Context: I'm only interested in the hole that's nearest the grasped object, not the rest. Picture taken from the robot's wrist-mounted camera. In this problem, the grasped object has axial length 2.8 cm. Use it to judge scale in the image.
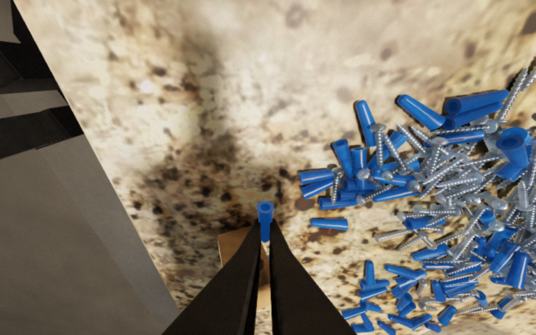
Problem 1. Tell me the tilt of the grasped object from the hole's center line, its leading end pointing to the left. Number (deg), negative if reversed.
-1.1
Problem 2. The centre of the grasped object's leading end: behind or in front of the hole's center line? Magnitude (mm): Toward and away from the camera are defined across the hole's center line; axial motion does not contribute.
Behind, 0.9 mm
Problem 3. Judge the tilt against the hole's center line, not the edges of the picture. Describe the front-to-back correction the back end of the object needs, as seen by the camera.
Leaning away from the camera
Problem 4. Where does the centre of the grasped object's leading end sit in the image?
(265, 239)
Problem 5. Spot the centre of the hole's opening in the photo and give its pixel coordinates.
(258, 264)
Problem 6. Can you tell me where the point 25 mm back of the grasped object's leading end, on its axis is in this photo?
(265, 210)
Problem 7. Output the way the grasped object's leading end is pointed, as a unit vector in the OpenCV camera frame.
[-0.01, 0.84, 0.54]
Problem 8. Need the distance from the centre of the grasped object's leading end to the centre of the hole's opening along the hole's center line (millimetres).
22.3 mm
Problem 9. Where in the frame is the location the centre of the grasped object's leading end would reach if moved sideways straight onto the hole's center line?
(258, 240)
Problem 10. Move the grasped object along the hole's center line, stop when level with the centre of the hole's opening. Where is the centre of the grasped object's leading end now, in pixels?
(264, 262)
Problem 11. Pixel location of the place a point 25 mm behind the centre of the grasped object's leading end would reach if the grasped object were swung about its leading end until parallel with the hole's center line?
(266, 208)
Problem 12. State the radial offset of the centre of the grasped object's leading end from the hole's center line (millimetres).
4.4 mm
